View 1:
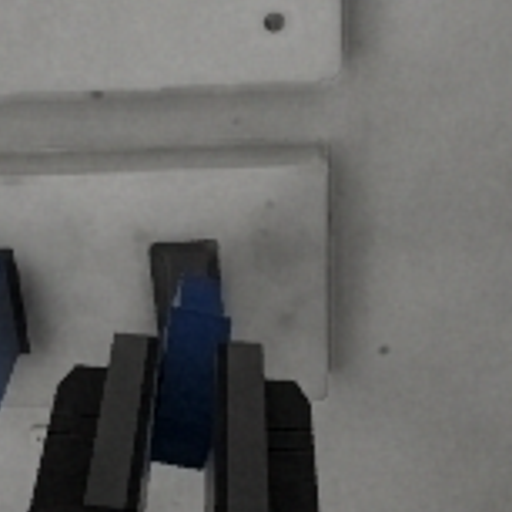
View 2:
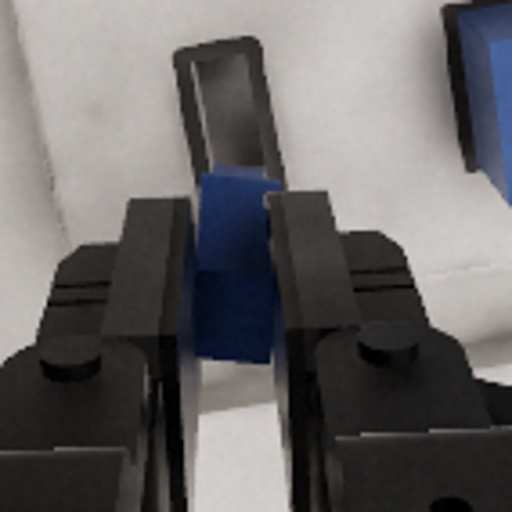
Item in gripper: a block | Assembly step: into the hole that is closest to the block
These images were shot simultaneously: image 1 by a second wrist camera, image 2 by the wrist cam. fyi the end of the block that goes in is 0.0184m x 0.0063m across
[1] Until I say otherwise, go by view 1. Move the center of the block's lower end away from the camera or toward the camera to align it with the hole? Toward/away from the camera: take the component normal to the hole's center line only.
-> Away

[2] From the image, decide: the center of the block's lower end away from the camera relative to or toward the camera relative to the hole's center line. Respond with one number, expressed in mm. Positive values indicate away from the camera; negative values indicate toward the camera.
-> -8

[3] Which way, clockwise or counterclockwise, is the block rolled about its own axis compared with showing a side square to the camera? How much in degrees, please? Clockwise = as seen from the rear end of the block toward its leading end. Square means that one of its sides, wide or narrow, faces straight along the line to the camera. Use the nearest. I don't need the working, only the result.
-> Clockwise, 9°

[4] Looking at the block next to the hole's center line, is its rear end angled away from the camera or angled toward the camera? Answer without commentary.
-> Away

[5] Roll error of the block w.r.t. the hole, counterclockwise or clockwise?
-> Clockwise

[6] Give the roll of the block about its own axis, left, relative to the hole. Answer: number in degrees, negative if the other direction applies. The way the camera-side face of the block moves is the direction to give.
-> -16

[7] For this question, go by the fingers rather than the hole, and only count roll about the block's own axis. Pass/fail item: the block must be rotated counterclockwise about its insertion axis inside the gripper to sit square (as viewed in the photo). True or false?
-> True

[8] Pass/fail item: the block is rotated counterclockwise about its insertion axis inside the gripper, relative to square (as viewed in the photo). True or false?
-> False

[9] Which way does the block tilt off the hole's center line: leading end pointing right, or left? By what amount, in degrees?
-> Right, 1°

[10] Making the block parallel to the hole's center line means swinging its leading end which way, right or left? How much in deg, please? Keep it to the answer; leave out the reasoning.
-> Left, 1°
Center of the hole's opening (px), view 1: (187, 299)
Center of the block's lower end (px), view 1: (189, 319)
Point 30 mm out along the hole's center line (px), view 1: (180, 412)
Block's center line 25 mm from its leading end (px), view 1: (180, 435)
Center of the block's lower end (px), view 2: (230, 238)
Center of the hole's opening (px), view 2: (230, 128)
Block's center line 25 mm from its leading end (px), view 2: (233, 311)
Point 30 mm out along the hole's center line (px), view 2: (232, 212)
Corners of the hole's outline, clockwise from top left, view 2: (188, 62), (246, 53), (270, 192), (215, 201)
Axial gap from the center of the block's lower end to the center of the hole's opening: 17 mm
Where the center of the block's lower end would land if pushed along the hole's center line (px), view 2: (229, 188)
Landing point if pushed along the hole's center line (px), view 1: (193, 259)

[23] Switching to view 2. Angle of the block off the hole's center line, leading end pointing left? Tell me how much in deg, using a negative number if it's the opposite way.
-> 0

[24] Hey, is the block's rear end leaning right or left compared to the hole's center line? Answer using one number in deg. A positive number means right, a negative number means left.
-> 0

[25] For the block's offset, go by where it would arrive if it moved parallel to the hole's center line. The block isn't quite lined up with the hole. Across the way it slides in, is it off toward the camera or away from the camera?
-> away

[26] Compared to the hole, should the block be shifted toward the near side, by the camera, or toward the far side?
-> Toward the near side, 8 mm.
